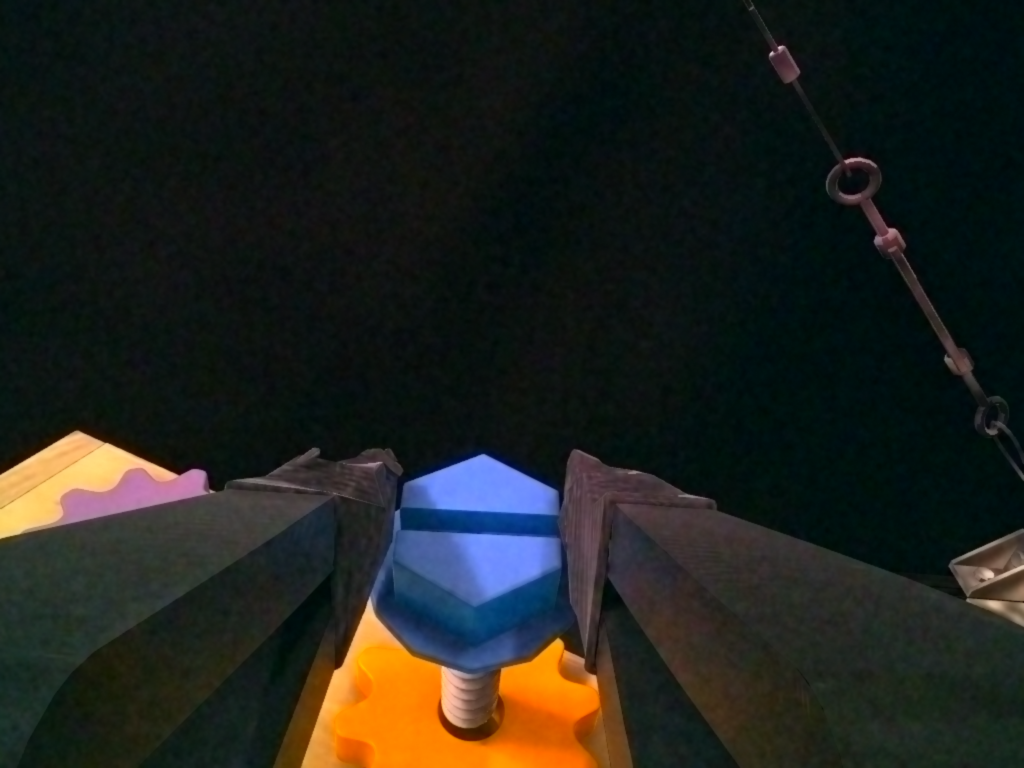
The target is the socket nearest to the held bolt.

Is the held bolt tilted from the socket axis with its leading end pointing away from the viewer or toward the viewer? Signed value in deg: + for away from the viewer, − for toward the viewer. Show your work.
Leading end at [470, 699]
50 mm back along its center line: [478, 556]
If it were straight, that would be at [490, 516]
The difference has a component of 37.6 px toward the viewer
At about 4.49 px/mm, that's 37.6 / 4.49 = 8.4 mm
Its upper end leans asin(8.4 / 50) = 10° that way, so its leading end points away from the viewer
Answer: 10

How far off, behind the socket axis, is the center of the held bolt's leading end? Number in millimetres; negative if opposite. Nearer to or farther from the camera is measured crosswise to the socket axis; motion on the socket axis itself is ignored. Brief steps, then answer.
Leading end at [470, 699], socket at [471, 709]
Gap along the axis ≈ 3.7 mm
Pushed straight in, it lands at [468, 710]
Its miss has a component of 1.7 px toward the viewer
Scale that way ≈ 4.48 px/mm
Offset = 1.7 / 4.48 = 0.4 mm
Answer: -0.4

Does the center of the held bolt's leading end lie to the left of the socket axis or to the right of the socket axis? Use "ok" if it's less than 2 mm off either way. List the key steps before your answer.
Leading end at [470, 699], socket at [471, 709]
Gap along the axis ≈ 3.7 mm
Pushed straight in, it lands at [468, 710]
Its miss has a component of 2.6 px to the left
Scale that way ≈ 4.92 px/mm
Offset = 2.6 / 4.92 = 0.5 mm
Answer: ok

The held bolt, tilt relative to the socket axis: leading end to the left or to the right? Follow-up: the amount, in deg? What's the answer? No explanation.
right, 1°

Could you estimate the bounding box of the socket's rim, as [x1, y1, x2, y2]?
[438, 680, 504, 740]

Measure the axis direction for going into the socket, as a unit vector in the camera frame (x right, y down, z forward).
[-0.10, 0.83, 0.55]

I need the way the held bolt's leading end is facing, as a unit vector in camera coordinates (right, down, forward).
[-0.06, 0.73, 0.68]
